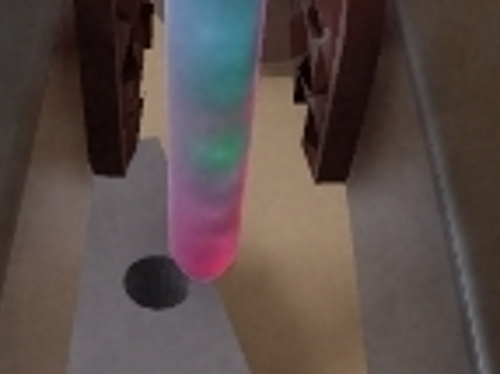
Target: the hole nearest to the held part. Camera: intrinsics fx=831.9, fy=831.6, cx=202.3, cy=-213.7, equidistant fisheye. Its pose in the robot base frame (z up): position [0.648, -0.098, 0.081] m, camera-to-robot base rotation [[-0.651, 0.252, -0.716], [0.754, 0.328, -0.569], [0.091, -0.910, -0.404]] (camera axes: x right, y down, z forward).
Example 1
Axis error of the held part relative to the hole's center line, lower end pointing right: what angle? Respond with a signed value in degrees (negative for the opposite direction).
3

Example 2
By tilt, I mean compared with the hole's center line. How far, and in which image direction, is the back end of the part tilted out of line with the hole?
3° to the left

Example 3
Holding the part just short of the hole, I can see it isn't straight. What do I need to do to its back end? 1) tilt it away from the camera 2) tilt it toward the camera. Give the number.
1

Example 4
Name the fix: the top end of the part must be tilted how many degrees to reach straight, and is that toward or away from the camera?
9 degrees away from the camera

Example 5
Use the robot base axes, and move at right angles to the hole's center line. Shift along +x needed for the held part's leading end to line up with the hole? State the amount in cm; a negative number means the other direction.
0.5

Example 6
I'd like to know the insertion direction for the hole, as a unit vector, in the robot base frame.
[0.00, 0.00, -1.00]

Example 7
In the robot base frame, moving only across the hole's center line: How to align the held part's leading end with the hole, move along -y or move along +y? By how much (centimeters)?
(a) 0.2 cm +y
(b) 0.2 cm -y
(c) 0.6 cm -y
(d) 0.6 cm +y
c
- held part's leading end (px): (203, 260)
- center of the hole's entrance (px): (157, 282)
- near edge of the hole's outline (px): (152, 309)
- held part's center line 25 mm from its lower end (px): (206, 189)
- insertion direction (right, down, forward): [-0.09, 0.91, 0.40]
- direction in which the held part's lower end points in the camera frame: [-0.02, 0.85, 0.53]
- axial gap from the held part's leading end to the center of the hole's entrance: 0.8 cm
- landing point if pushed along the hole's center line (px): (198, 285)
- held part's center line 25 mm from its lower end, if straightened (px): (218, 169)
